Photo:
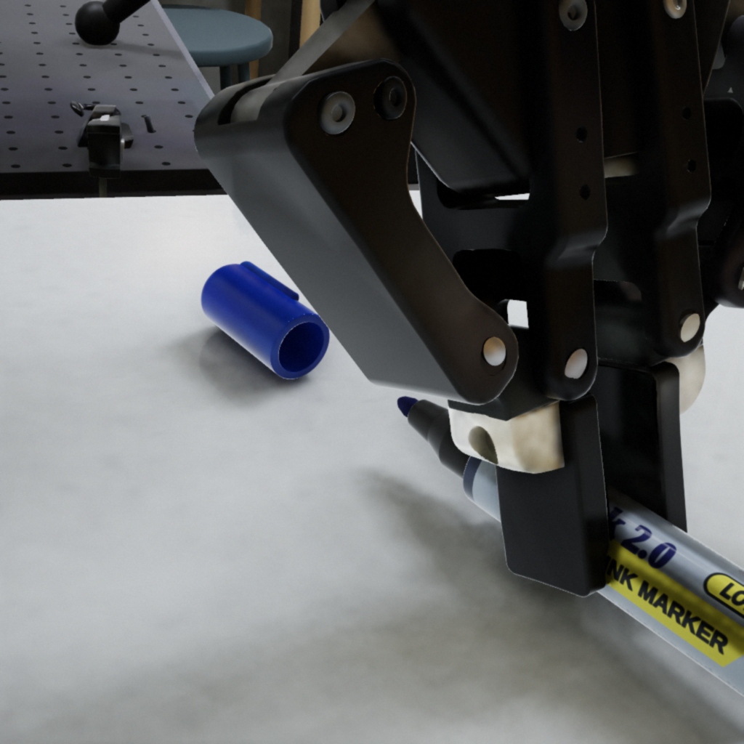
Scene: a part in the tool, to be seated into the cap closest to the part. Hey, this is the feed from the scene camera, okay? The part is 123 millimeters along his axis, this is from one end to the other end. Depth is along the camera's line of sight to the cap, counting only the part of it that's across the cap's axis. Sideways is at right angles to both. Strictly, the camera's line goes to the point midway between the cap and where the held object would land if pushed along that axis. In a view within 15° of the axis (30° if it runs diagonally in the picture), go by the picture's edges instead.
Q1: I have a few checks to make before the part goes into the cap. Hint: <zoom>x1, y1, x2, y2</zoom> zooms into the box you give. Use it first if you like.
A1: <zoom>230, 220, 470, 460</zoom>
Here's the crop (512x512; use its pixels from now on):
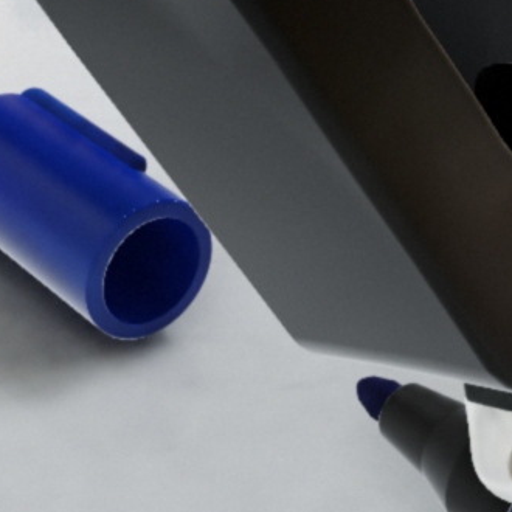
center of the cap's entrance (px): (151, 271)
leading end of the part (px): (360, 383)
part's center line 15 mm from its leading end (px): (454, 446)
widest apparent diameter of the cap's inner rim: 118 px
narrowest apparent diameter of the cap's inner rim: 81 px
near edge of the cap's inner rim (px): (117, 246)
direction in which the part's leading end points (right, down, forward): [-0.62, -0.41, 0.66]
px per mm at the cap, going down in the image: 8.7

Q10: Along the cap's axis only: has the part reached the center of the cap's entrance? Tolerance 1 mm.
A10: no
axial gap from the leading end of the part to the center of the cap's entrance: 34 mm
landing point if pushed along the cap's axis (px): (170, 247)
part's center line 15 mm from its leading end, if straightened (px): (454, 451)

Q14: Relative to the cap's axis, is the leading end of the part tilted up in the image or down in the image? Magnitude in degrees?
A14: down, 1°

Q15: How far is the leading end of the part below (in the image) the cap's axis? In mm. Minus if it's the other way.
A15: -4
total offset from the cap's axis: 4 mm
